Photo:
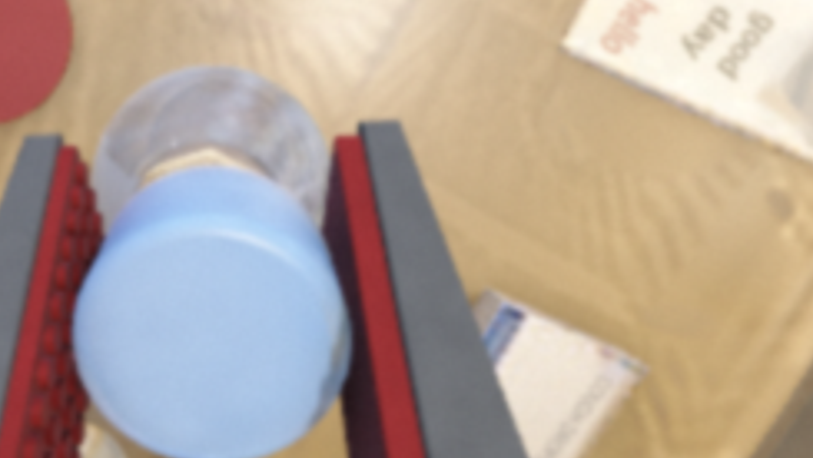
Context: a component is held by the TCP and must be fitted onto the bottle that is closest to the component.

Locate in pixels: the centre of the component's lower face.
(213, 273)
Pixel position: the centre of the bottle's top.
(200, 238)
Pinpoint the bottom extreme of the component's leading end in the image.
(213, 373)
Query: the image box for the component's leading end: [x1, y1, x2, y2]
[102, 163, 328, 372]
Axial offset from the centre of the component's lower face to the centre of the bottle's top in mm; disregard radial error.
Hard to tell from nearly end-on: about 6 to 17 mm. A look from the side would help.
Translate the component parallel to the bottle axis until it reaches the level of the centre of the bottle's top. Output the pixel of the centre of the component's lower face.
(215, 252)
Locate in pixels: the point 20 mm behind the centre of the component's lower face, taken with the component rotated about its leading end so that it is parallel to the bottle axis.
(210, 320)
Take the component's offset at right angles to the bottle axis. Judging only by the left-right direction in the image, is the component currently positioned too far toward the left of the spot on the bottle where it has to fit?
No
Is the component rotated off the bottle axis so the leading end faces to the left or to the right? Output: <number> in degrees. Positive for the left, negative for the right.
0
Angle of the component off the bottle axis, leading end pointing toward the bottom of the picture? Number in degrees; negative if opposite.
-8
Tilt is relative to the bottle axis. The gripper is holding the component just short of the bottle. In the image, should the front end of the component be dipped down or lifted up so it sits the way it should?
down
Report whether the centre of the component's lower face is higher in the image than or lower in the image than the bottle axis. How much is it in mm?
Lower, 2.1 mm
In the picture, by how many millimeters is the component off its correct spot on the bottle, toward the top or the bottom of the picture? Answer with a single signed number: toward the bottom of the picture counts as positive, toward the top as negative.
+2.1 mm
